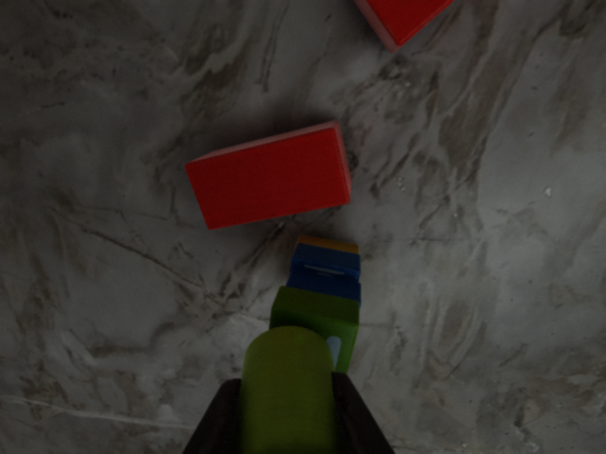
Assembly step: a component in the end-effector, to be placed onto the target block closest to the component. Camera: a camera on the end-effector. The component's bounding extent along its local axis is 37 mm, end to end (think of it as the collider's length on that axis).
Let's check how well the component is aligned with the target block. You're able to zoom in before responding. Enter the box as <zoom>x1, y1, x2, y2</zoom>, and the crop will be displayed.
<zoom>180, 184, 450, 454</zoom>
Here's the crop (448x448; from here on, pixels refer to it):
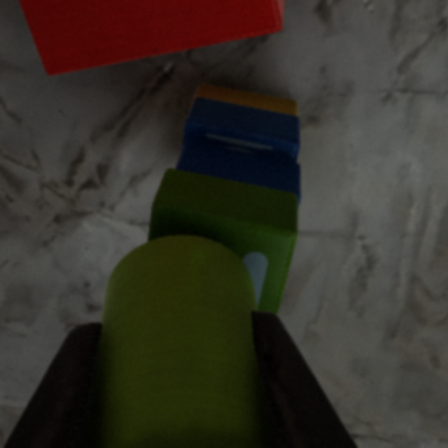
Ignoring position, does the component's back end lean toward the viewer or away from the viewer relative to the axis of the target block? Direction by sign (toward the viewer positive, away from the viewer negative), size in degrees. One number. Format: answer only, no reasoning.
2.6
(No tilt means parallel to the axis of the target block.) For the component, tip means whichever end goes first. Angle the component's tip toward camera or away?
toward
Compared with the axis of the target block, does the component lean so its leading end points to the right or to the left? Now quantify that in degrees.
11.4 deg left
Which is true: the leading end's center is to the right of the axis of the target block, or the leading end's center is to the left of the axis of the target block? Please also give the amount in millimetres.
6 mm left
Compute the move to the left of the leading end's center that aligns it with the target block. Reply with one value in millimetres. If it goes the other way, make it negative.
-6
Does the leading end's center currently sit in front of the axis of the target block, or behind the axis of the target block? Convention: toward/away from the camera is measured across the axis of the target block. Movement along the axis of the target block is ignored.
Behind
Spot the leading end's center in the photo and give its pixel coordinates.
[180, 292]
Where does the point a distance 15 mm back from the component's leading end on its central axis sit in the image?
[181, 357]
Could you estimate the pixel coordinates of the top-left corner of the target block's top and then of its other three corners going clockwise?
[150, 203], [298, 233], [272, 343], [139, 314]
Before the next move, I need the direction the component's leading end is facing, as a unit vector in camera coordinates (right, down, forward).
[-0.05, -0.37, 0.93]
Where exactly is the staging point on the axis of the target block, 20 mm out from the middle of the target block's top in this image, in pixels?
[197, 361]
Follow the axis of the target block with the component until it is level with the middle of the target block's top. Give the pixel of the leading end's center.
[185, 273]
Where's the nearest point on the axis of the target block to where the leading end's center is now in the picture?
[210, 295]
